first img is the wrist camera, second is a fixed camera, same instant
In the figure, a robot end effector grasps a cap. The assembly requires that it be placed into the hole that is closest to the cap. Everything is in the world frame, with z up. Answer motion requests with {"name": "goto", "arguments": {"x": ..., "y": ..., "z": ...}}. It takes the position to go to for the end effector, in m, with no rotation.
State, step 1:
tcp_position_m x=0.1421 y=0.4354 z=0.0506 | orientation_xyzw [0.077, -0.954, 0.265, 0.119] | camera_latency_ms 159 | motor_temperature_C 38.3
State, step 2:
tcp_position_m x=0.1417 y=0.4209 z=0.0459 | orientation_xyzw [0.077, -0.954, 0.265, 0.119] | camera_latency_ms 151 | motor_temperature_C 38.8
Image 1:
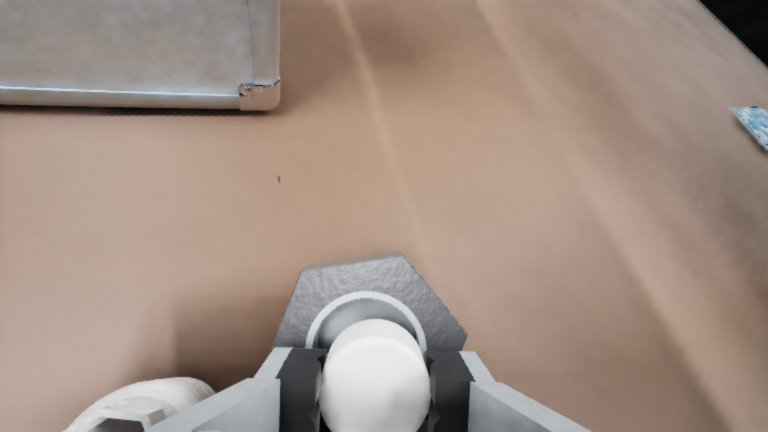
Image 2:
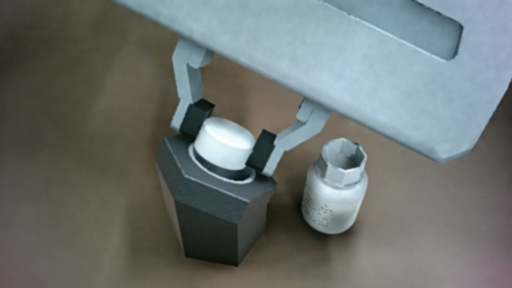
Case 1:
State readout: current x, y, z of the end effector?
x=0.1417 y=0.4209 z=0.0459
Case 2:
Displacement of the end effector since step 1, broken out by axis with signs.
x=-0.0004 y=-0.0145 z=-0.0047
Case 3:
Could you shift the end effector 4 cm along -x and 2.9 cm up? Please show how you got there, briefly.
Now at x=0.1417 y=0.4209 z=0.0459
Move by x=-0.0400 y=0.0000 z=0.0290
x: 0.1417 - 0.0400 = 0.1017
y: 0.4209 + 0.0000 = 0.4209
z: 0.0459 + 0.0290 = 0.0749
Answer: {"name": "goto", "arguments": {"x": 0.1017, "y": 0.4209, "z": 0.0749}}
